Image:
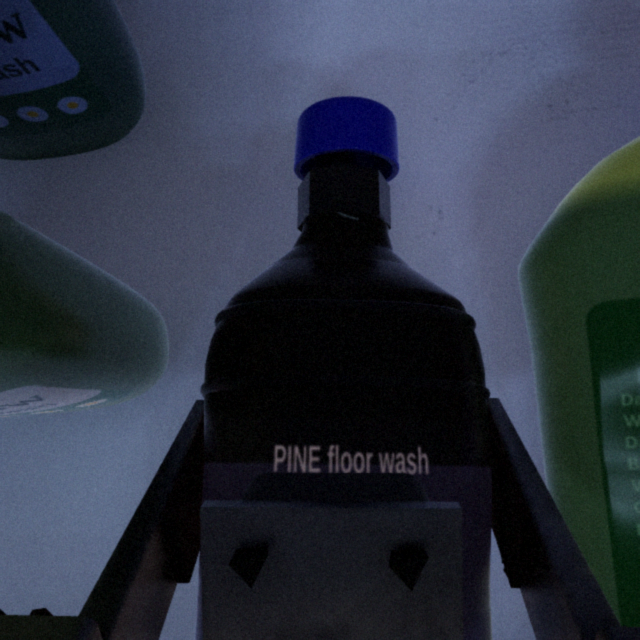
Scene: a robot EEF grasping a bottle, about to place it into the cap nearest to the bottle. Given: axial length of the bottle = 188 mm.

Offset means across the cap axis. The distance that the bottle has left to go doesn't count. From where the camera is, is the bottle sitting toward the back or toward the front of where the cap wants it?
front
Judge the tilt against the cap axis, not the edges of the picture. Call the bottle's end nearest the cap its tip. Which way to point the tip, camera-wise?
Toward the camera.
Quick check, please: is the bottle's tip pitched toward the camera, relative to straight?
No
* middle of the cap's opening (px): (346, 171)
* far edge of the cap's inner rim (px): (345, 189)
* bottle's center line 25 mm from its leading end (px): (343, 265)
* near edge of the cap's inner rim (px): (346, 151)
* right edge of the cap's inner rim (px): (392, 171)
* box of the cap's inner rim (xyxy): [300, 151, 392, 188]
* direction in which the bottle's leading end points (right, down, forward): [0.01, -0.96, 0.27]
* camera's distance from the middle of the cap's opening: 17.8 cm
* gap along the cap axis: 7 mm
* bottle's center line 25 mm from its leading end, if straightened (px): (343, 268)
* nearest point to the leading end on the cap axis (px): (345, 193)
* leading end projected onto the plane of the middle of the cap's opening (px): (344, 164)
